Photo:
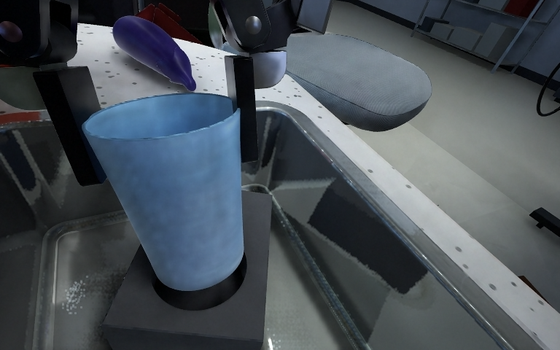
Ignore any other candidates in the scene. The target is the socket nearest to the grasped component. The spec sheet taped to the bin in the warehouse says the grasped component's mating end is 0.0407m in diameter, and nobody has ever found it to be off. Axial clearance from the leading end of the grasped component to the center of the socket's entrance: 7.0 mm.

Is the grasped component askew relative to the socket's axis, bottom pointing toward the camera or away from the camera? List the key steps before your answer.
If it were straight, the grasped component would be seen about 33° from end-on
It's seen about 46° from end-on
Its rear end leans 46 - 33 = 13° away from the camera, so its bottom points toward the camera
Answer: toward

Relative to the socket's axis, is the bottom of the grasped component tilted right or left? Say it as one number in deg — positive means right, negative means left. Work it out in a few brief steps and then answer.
Bottom at (200, 255)
50 mm back along its center line: (177, 156)
If it were straight, that would be at (202, 171)
The difference has a component of 26.6 px left
At about 3.01 px/mm, that's 26.6 / 3.01 = 8.8 mm
Its rear end leans asin(8.8 / 50) = 10° that way, so its bottom points right
Answer: 10

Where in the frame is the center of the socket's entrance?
(200, 264)

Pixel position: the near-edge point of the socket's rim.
(199, 310)

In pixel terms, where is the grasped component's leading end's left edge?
(155, 263)

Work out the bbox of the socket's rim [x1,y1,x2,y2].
[150, 227, 246, 310]

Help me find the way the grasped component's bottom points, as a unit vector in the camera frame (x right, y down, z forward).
[0.03, 0.86, 0.51]

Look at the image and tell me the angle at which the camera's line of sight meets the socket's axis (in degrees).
32°

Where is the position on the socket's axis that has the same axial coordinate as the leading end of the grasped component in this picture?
(200, 255)

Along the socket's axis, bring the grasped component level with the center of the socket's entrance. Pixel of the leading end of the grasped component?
(200, 264)
